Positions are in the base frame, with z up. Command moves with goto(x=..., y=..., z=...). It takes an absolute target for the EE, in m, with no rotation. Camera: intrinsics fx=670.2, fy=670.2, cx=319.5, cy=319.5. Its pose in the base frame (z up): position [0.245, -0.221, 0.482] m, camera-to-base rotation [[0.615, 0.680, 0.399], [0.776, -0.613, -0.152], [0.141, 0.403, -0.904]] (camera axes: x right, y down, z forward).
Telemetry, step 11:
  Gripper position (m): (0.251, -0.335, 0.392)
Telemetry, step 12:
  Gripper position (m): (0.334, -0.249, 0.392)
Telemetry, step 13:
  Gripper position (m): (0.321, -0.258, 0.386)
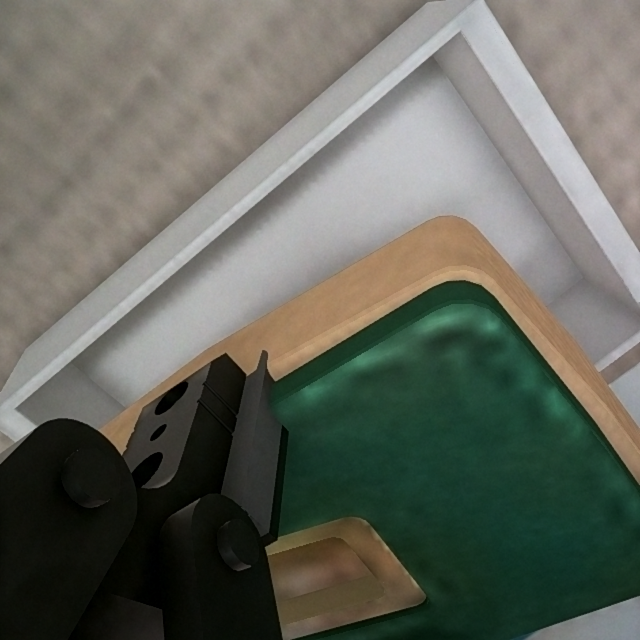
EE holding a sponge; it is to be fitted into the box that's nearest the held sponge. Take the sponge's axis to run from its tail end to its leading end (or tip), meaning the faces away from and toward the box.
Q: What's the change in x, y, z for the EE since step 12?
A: (-0.013, -0.009, -0.006)
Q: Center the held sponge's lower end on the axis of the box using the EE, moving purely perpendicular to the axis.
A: goto(x=0.318, y=-0.244, z=0.386)
